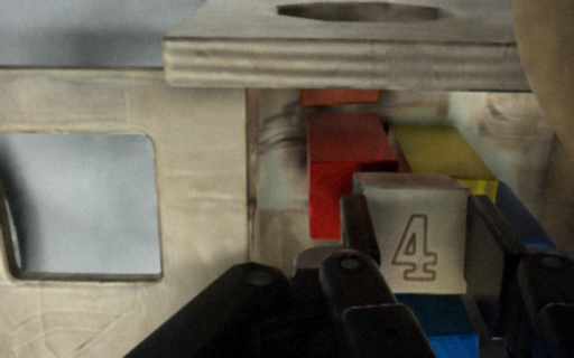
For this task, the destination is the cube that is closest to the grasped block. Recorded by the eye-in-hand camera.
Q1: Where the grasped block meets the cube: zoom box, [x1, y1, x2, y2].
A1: [280, 108, 530, 358]
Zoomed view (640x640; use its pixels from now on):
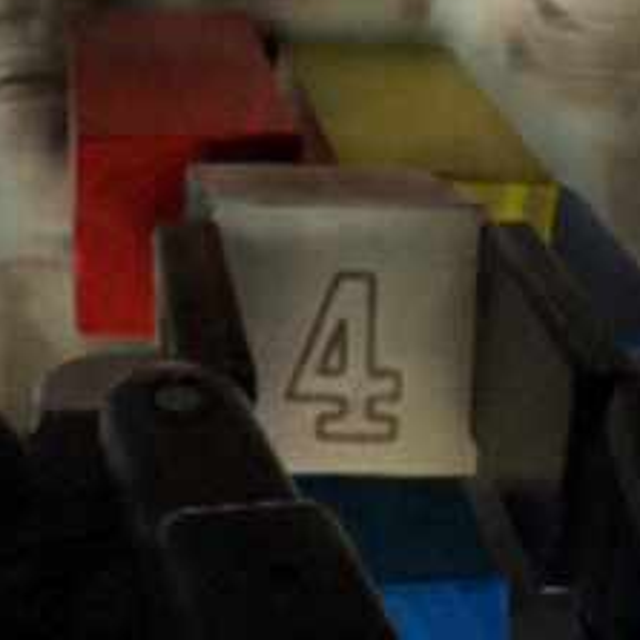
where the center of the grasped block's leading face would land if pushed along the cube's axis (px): (288, 242)
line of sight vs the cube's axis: 25°
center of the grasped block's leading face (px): (302, 283)
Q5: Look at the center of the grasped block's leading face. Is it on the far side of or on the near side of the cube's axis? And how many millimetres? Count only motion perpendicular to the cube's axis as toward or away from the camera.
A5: 4.1 mm to the far side
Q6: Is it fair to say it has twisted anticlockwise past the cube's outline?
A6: No
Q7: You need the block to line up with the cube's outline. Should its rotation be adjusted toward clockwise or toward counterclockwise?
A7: It should be adjusted toward counterclockwise.
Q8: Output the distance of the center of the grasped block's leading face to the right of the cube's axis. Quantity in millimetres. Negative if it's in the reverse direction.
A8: +12.3
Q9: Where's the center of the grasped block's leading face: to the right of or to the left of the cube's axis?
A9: right
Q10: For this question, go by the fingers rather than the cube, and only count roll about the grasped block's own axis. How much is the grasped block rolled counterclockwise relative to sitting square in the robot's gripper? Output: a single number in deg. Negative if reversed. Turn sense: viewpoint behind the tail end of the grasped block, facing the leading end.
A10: -1
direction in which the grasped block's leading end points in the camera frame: [0.02, -0.15, 0.99]
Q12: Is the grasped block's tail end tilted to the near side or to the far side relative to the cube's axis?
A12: near side
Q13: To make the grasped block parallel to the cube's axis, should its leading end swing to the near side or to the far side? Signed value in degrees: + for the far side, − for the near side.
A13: -13
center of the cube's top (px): (187, 239)
